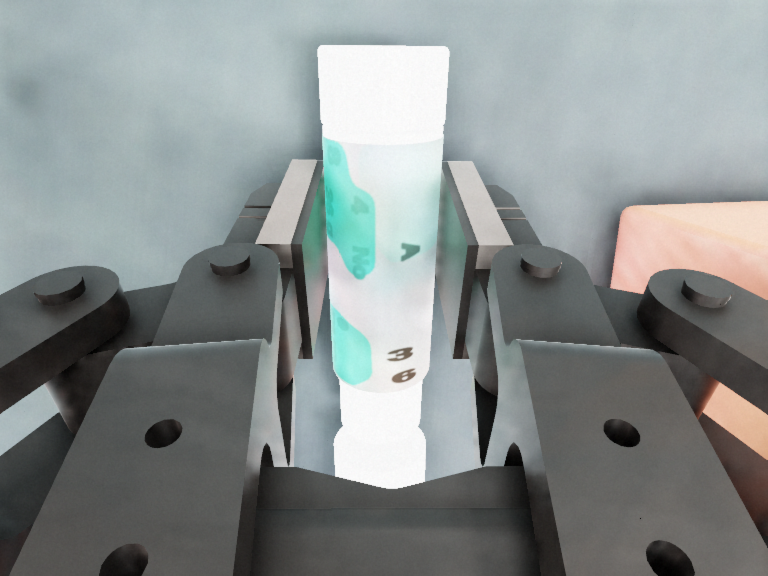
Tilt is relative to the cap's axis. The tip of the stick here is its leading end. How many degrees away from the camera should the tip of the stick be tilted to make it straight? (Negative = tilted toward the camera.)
-7°
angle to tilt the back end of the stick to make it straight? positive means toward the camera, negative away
-7°
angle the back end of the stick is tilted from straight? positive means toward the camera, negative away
+7°
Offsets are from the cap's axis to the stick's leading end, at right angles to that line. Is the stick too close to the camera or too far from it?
Too far
